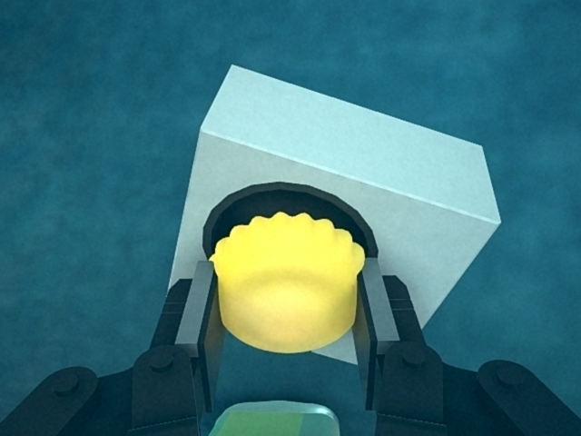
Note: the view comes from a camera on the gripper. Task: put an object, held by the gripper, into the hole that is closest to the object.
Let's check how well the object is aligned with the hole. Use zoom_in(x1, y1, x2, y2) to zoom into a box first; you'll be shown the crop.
zoom_in(120, 60, 440, 380)
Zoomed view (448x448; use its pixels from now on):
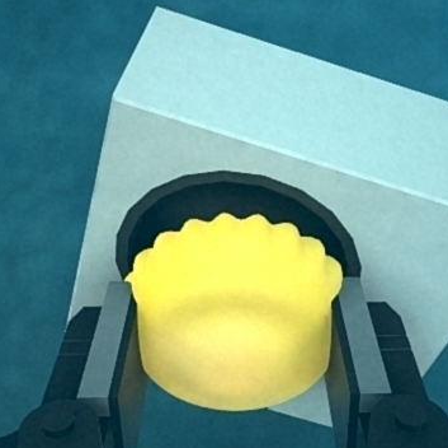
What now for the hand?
Tilt the object's back end 7° left, pivoting on its leading end. Shift the object 1 mm left and 2 mm toward the camera. Then slide it straight in.
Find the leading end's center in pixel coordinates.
(235, 289)
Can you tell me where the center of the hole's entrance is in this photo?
(236, 271)
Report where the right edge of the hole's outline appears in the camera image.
(346, 292)
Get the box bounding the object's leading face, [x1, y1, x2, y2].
[131, 208, 340, 356]
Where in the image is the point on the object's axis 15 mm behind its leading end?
(235, 343)
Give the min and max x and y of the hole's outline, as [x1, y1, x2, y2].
[127, 181, 348, 344]
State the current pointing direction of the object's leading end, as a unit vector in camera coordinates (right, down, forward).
[0.00, -0.64, 0.76]
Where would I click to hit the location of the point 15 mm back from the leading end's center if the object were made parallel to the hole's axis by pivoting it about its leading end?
(225, 343)
